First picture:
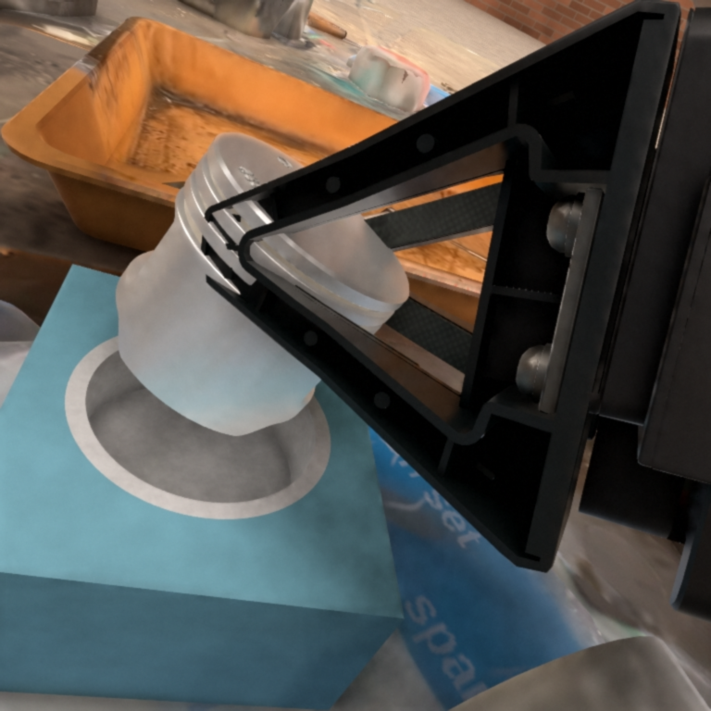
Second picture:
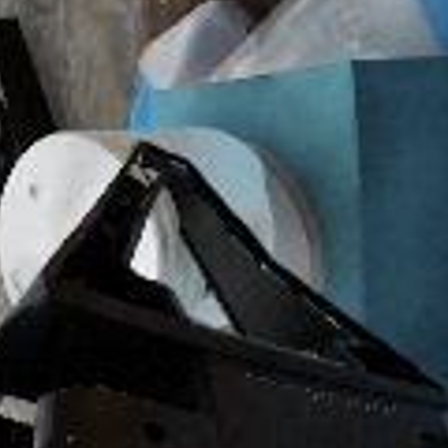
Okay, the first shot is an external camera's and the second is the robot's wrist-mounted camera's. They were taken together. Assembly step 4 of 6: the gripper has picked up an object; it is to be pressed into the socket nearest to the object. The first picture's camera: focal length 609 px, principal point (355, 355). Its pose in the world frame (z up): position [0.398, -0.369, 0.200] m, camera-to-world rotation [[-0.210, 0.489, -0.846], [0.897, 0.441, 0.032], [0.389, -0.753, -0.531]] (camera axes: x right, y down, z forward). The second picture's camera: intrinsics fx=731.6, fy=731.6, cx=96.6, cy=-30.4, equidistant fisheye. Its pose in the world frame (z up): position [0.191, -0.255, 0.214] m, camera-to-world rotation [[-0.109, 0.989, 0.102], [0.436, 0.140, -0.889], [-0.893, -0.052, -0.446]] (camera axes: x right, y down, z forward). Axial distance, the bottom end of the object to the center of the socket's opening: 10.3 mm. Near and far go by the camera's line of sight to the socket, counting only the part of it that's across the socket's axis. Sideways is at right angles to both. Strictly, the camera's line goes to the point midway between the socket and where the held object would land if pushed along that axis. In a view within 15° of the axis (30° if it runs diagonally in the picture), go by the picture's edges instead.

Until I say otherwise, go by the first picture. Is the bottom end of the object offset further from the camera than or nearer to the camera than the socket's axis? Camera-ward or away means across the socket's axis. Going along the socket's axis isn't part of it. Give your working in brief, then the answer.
The first picture: leading end at (208, 351), socket at (208, 409)
The second picture: leading end at (198, 228), socket at (238, 258)
Let g be the gap along the axis, d the offset away from the first picture's camera, and s the offset to the right in the first picture
s ≈ -4.8 mm
In the first picture it looks 13.7 mm out along the axis: 0.74 g + 0.67 d + 0.01 s = 13.7
In the second picture it looks 8.9 mm out along the axis: 0.81 g - 0.22 d - 0.55 s = 8.9
Solving: g = 10.2 mm, d = 9.2 mm
=> Further

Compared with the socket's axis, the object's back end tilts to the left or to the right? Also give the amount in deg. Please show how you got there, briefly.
Leading end at (208, 351)
30 mm back along its center line: (278, 265)
If it were straight, that would be at (243, 251)
The difference has a component of 38.1 px to the right
At about 4.44 px/mm, that's 38.1 / 4.44 = 8.6 mm
Its back end leans asin(8.6 / 30) = 17° that way, so its leading end points to the left
=> Right, 17 degrees

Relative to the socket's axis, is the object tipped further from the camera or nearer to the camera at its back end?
Further
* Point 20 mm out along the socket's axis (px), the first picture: (231, 349)
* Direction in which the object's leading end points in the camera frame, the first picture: [-0.64, 0.66, 0.39]
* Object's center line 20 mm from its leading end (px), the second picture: (147, 237)
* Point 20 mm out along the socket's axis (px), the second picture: (176, 270)
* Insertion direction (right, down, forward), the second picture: [0.89, 0.05, 0.45]
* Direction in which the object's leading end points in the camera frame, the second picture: [0.72, 0.14, 0.68]
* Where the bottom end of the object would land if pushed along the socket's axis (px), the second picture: (229, 223)
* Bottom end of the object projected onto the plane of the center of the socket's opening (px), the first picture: (198, 381)
